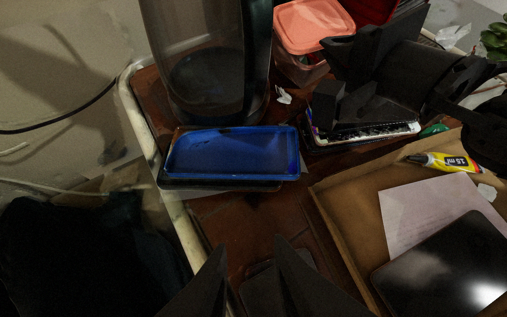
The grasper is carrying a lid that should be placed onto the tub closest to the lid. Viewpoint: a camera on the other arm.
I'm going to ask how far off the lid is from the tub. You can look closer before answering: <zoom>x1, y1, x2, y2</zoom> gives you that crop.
<zoom>220, 0, 380, 160</zoom>
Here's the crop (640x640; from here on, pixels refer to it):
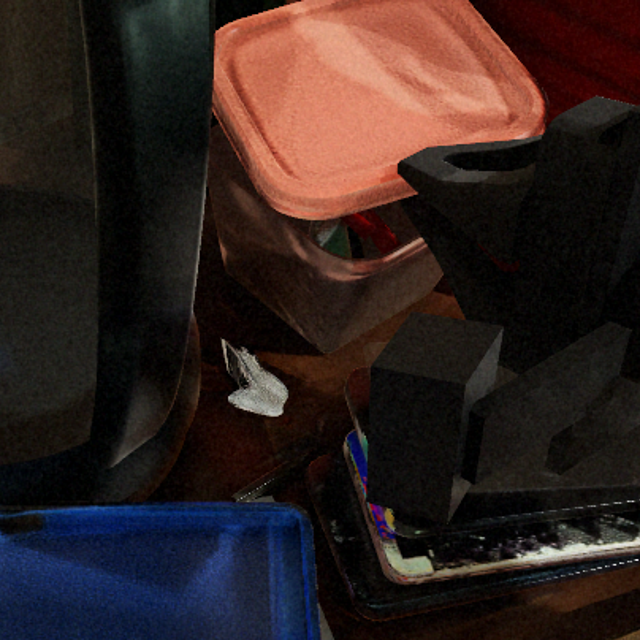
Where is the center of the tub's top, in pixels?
[354, 156]
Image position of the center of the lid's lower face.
[363, 98]
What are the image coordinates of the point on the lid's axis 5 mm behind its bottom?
[365, 85]
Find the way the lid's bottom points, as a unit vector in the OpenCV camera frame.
[0.11, 0.43, 0.90]
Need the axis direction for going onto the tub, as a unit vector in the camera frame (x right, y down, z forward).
[0.01, 0.47, 0.88]
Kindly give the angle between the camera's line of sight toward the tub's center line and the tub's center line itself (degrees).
57.6
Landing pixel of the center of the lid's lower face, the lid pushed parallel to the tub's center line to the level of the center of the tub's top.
[347, 168]
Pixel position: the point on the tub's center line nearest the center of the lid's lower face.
[370, 87]
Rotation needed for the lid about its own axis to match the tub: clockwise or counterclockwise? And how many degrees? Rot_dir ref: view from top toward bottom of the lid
20.7 degrees counterclockwise
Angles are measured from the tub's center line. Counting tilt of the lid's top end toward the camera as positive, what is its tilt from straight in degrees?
4.0°
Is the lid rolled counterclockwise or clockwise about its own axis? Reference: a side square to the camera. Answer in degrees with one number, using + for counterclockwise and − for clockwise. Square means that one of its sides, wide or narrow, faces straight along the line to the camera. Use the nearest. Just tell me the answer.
27.7
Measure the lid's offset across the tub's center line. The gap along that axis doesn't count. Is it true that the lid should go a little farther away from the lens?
Yes
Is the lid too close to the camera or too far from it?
Too close
